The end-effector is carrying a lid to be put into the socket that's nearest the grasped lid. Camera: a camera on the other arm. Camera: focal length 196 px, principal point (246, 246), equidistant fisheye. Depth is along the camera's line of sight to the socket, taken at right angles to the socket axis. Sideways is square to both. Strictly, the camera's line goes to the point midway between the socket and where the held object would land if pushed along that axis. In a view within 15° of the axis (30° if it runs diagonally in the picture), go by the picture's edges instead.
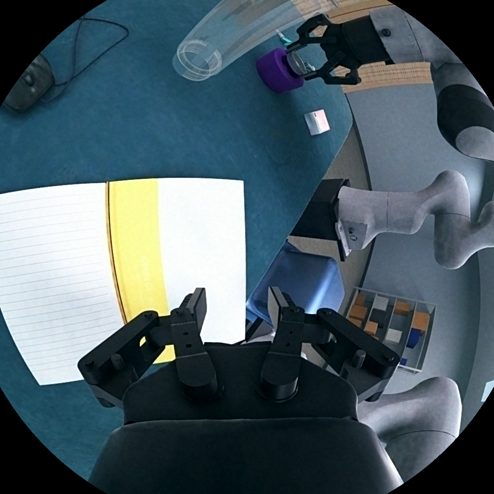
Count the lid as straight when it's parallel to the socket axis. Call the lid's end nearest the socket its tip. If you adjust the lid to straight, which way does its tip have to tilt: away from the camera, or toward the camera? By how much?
Away from the camera, 7 degrees

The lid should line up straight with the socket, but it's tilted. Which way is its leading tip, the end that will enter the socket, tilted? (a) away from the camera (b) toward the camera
b
